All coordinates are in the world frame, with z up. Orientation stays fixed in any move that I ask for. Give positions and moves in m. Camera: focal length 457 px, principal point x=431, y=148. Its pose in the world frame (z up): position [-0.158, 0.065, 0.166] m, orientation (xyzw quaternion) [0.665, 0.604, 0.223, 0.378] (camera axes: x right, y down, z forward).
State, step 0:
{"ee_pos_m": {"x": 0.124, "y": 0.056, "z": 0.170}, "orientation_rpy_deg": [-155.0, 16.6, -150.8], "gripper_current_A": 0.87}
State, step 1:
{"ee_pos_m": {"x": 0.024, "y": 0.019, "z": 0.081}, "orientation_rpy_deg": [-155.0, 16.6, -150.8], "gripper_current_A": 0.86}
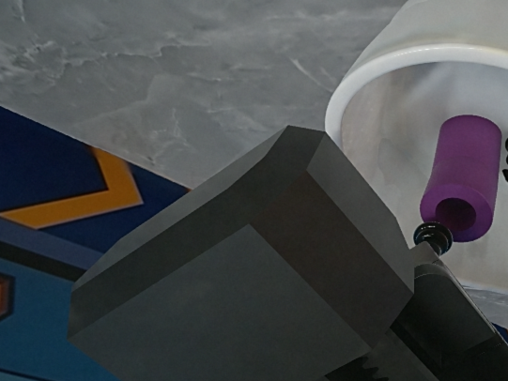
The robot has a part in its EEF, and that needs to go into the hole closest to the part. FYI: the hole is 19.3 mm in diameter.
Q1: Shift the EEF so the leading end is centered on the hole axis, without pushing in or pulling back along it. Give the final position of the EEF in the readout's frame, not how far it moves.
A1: {"x": 0.015, "y": 0.029, "z": 0.078}
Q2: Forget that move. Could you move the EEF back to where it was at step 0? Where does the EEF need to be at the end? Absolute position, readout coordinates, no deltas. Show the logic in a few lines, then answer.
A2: Now at {"x": 0.024, "y": 0.019, "z": 0.081}
Move by {"x": 0.100, "y": 0.037, "z": 0.089}
x: 0.024 + 0.100 = 0.124
y: 0.019 + 0.037 = 0.056
z: 0.081 + 0.089 = 0.170
Final answer: {"x": 0.124, "y": 0.056, "z": 0.170}
